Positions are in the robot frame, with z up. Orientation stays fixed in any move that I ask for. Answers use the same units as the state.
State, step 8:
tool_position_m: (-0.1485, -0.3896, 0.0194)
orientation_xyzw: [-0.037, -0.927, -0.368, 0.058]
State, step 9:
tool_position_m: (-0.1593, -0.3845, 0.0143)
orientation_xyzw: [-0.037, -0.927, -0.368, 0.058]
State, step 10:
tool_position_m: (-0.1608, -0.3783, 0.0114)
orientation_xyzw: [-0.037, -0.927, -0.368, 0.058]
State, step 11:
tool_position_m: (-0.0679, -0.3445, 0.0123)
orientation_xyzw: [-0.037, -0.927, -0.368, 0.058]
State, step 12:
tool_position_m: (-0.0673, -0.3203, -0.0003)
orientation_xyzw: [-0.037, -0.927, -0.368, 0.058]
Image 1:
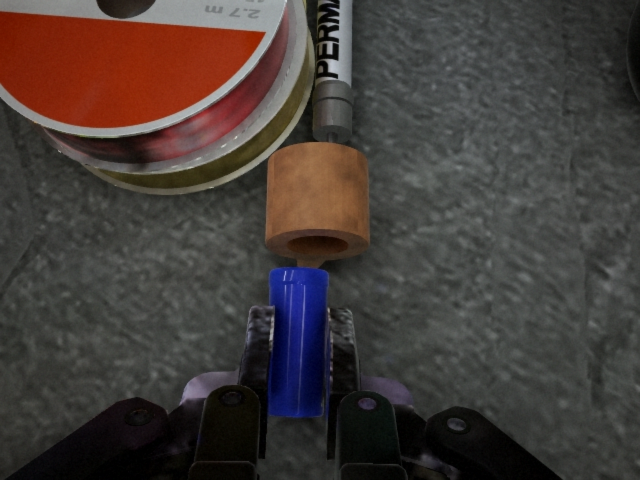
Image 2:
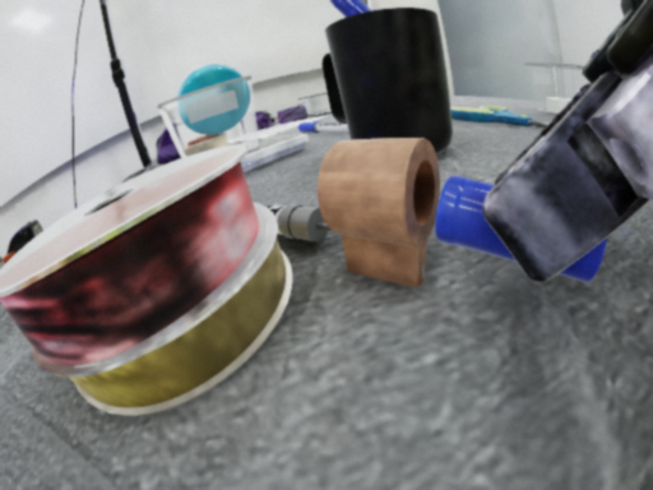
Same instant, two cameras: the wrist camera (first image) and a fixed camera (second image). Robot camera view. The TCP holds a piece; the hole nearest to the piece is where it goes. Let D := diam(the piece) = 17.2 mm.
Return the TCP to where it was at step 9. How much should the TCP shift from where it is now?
(-0.0920, -0.0642, 0.0146)
